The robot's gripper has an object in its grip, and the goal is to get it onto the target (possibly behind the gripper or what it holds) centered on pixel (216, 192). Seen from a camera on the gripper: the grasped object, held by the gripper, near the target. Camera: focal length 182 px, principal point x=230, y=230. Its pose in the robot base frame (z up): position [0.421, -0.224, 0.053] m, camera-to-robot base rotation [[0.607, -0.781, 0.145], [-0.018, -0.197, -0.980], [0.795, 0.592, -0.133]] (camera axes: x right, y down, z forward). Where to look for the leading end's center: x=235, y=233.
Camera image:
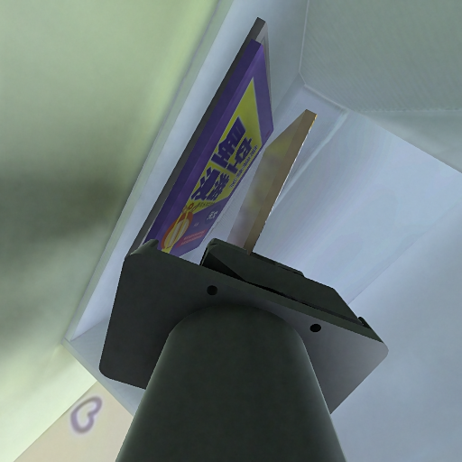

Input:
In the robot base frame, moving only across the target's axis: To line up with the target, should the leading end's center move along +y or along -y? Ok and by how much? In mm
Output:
Unclear from this view: somewhere between 5.0 mm -y and 7.0 mm +y. I'd look again from closer, or from another side.

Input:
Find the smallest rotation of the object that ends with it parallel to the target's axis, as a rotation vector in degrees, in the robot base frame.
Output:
[-10, -17, 0]

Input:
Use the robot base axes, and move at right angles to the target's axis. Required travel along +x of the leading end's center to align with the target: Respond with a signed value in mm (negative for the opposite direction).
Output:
24.9

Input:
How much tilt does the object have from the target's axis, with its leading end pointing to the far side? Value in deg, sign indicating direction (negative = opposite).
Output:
-14

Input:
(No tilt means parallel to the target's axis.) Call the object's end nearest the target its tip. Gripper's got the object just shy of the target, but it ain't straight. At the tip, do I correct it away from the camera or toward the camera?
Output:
Away

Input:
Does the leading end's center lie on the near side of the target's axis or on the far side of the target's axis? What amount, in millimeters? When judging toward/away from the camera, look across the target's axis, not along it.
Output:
Unclear from this view: probably between 6.0 mm to the near side and 9.0 mm to the far side. A closer look or another angle would help.

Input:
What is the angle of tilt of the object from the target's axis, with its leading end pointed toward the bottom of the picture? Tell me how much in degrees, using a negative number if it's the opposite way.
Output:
14

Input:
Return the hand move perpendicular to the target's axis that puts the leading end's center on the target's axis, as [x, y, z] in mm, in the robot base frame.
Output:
[24.9, 2.8, 0.0]

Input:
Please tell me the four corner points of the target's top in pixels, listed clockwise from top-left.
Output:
x=263, y=44, x=274, y=129, x=198, y=246, x=133, y=281

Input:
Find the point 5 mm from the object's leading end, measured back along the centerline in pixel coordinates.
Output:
x=239, y=235

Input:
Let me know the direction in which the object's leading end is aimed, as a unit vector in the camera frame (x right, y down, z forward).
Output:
[-0.93, -0.37, -0.08]

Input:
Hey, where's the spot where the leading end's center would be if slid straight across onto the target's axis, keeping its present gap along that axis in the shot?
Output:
x=249, y=215

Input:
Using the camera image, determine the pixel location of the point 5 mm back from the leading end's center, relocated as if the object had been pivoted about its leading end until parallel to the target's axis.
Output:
x=239, y=236

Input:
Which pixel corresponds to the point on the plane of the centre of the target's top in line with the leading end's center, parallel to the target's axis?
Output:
x=203, y=209
